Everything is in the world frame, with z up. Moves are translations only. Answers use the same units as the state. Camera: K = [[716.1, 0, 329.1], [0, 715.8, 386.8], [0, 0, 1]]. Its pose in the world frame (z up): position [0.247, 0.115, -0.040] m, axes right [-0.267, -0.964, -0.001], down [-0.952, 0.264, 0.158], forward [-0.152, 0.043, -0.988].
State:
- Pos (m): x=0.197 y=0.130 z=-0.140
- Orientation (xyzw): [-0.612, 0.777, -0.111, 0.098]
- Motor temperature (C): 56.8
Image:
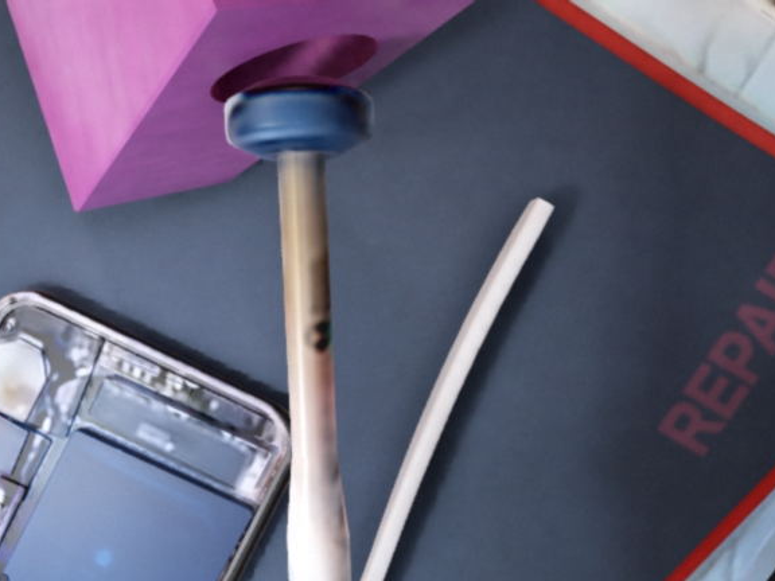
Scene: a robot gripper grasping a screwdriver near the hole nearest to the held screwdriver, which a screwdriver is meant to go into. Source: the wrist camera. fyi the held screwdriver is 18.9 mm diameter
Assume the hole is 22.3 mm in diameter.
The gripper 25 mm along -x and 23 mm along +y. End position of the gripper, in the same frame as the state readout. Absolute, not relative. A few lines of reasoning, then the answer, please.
Now at x=0.197 y=0.130 z=-0.140
Move by x=-0.025 y=0.023 z=0.000
x: 0.197 - 0.025 = 0.172
y: 0.130 + 0.023 = 0.153
z: -0.140 + 0.000 = -0.140
Answer: x=0.172 y=0.153 z=-0.140

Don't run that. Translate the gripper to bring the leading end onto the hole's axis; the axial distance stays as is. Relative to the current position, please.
x=0.000 y=0.000 z=-0.002
